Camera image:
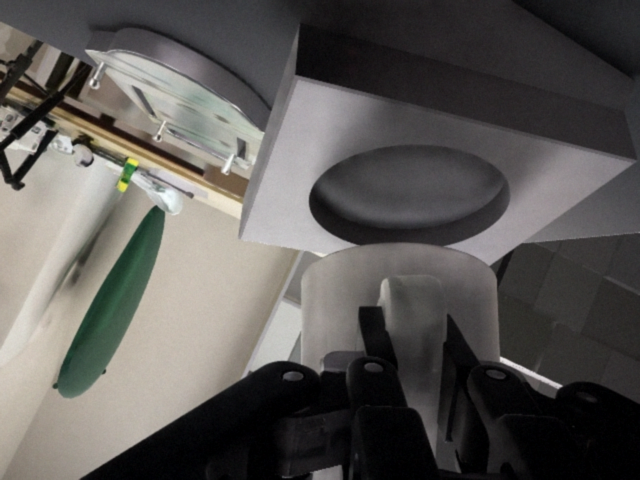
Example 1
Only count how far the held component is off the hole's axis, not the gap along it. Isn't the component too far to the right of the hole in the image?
No
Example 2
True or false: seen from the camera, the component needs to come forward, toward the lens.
True
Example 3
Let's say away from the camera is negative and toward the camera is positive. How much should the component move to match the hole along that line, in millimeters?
+13.1 mm
